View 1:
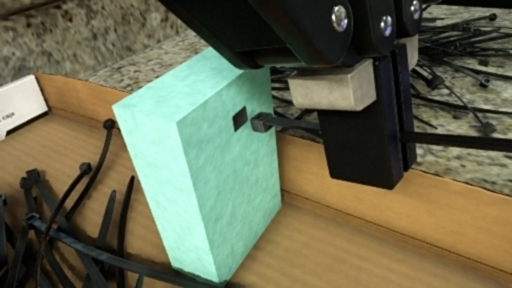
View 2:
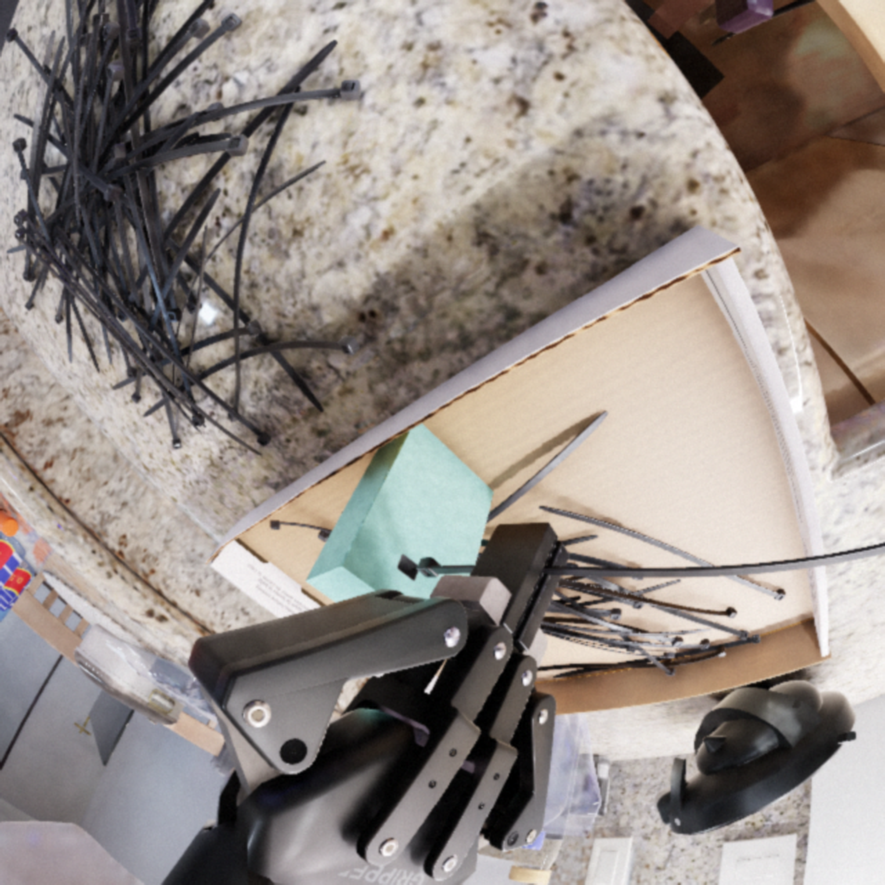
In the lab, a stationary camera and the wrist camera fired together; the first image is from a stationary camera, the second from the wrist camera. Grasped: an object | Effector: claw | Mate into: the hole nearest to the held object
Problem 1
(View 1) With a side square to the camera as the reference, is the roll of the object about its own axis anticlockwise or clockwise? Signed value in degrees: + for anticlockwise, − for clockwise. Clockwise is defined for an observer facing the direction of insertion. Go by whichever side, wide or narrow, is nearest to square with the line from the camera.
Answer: +34
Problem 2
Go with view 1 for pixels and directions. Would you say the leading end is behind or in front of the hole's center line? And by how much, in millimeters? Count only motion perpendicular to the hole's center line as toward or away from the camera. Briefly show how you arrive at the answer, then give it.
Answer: View 1: leading end at (255, 120), hole at (240, 118)
View 2: leading end at (422, 567), hole at (408, 567)
Let g be the gap along the axis, d the offset away from view 1's camera, and s the offset downward in view 1
s ≈ -0.5 mm
In view 1 it looks 5.9 mm out along the axis: 0.85 g + 0.52 d = 5.9
In view 2 it looks 2.1 mm across the axis (down is positive): -1.0 d - 0.06 s = 2.1
Solving: g = 8.2 mm, d = -2.1 mm
=> 2.1 mm in front
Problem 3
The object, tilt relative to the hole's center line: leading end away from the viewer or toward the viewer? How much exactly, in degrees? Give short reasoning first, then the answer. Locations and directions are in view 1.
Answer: If it were straight, the object would be seen about 61° from end-on
It's seen about 47° from end-on
Its rear end leans 61 - 47 = 14° toward the viewer, so its leading end points away from the viewer
=> 14° away
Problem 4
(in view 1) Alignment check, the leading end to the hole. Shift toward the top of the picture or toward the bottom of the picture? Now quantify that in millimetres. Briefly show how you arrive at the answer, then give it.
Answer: Leading end at (255, 120), hole at (240, 118)
Gap along the axis ≈ 8.2 mm
Pushed straight in, it lands at (237, 116)
Its miss has a component of 1.3 px toward the top of the picture
Scale that way ≈ 2.5 px/mm
Offset = 1.3 / 2.5 = 0.5 mm
=> 0.5 mm down
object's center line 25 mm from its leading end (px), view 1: (308, 128)
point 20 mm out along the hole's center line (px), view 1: (284, 129)
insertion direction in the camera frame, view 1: [-0.85, -0.23, 0.47]
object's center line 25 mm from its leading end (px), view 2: (470, 568)
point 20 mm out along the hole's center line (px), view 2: (441, 555)
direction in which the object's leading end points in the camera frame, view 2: [-0.71, 0.19, 0.68]
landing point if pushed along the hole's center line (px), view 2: (409, 572)
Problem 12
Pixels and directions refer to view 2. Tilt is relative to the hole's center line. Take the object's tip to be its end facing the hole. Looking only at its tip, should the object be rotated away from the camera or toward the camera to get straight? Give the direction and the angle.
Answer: Toward the camera, 3°
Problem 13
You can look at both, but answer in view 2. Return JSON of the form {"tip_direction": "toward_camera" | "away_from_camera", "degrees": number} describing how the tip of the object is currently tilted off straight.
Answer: {"tip_direction": "away_from_camera", "degrees": 3}
